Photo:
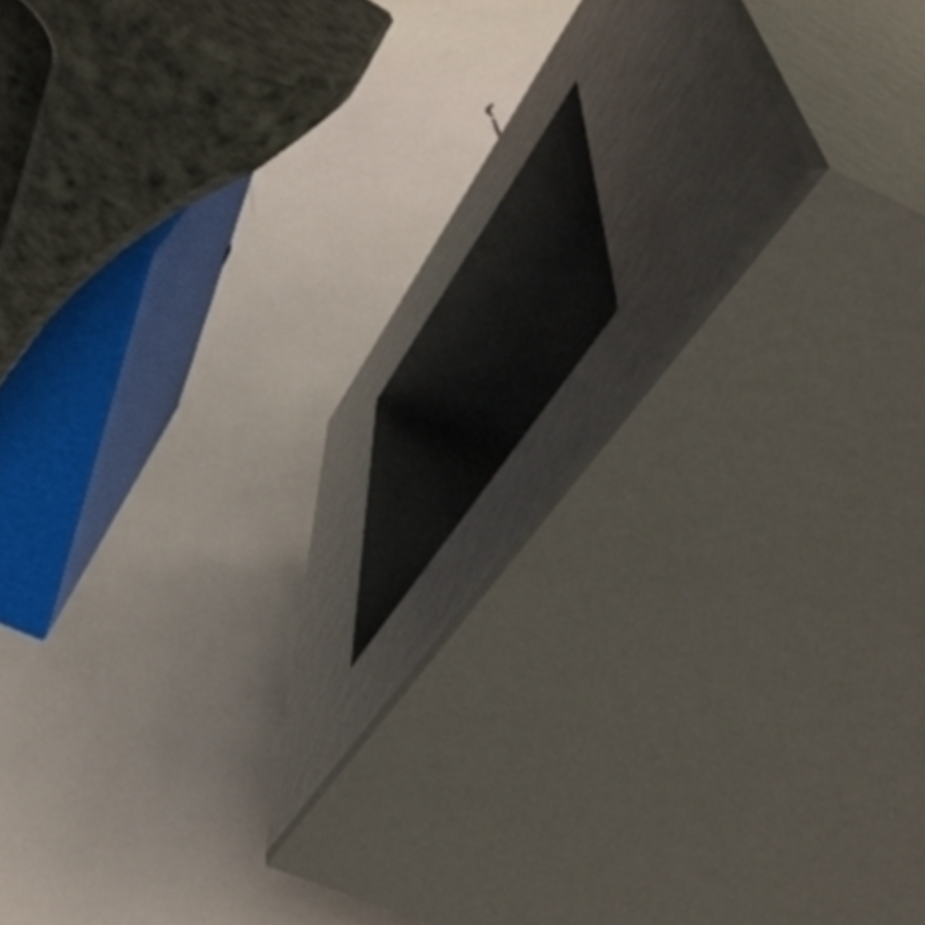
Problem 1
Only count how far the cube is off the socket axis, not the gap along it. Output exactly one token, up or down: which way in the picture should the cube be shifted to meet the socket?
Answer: up

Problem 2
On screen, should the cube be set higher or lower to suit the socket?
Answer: higher

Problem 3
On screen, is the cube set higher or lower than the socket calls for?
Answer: lower

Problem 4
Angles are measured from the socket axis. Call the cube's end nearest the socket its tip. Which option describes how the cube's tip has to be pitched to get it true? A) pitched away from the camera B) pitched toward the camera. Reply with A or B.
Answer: A

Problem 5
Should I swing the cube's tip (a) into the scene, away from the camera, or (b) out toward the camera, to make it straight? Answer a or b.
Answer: a

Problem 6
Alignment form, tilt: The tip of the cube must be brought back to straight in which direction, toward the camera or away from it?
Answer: The tip must be brought back 10° away from the camera.

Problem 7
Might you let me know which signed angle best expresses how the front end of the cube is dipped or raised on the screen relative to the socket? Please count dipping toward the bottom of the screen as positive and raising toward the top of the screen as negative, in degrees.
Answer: -2°

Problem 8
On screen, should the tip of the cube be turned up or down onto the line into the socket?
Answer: down

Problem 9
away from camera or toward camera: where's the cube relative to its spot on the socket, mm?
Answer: away from camera, 1.7 mm
